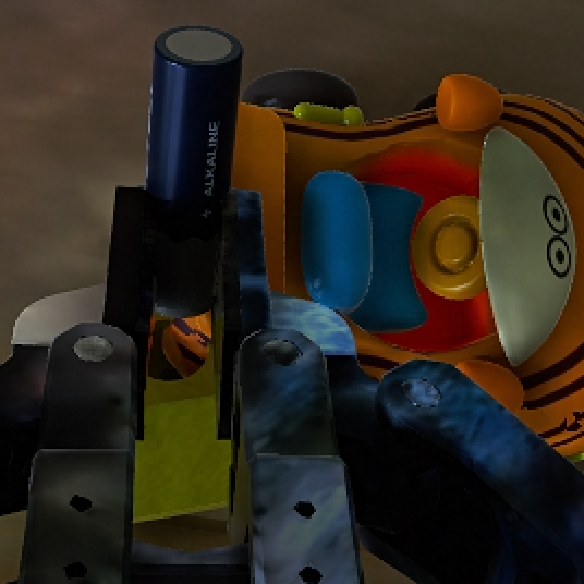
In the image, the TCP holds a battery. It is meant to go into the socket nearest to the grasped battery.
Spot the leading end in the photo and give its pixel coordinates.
(179, 298)
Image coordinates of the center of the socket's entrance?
(168, 349)
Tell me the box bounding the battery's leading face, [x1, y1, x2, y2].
[139, 273, 218, 324]
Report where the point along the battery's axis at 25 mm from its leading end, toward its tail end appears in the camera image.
(188, 180)
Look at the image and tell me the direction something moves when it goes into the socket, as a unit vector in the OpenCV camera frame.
[-0.07, 0.79, 0.61]
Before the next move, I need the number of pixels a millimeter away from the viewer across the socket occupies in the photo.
4.0
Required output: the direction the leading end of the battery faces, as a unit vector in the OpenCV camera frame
[-0.09, 0.86, 0.50]
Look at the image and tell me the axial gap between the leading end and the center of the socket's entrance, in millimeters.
25.8
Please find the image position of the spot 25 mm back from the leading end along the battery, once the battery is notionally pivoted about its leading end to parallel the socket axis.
(184, 193)
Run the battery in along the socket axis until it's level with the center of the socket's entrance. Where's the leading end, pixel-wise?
(174, 392)
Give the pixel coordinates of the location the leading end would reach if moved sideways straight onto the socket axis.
(172, 255)
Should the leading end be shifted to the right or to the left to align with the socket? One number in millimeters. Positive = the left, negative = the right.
+1.5
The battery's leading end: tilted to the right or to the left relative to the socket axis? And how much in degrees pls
1.3 deg left
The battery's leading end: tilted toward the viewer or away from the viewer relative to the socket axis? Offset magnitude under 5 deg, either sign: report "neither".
Toward
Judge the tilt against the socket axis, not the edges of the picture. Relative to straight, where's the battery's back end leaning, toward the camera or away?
It's leaning away from the camera.
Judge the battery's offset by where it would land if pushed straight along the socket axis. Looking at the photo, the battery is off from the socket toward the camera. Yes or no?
Yes
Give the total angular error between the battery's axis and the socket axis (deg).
8.1
